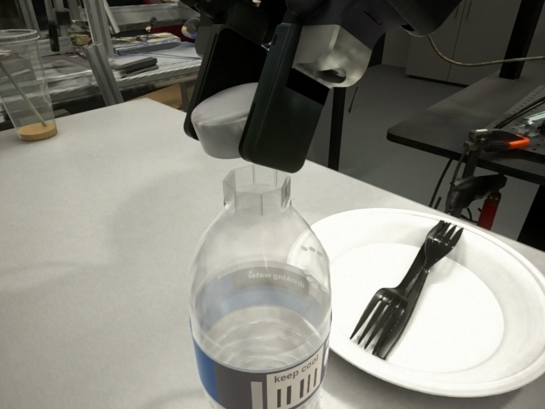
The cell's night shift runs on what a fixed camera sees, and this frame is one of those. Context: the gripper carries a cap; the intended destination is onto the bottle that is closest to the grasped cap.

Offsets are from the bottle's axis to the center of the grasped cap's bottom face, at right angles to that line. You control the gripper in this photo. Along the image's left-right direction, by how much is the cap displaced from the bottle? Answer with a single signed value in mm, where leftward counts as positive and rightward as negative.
+3.0 mm
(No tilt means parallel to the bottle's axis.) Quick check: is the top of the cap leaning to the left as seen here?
Yes.
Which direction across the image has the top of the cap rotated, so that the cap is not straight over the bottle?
Left
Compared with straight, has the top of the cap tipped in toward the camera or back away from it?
It has tipped 5 degrees in toward the camera.
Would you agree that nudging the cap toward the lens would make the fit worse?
Yes
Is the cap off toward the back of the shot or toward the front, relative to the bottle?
Toward the front
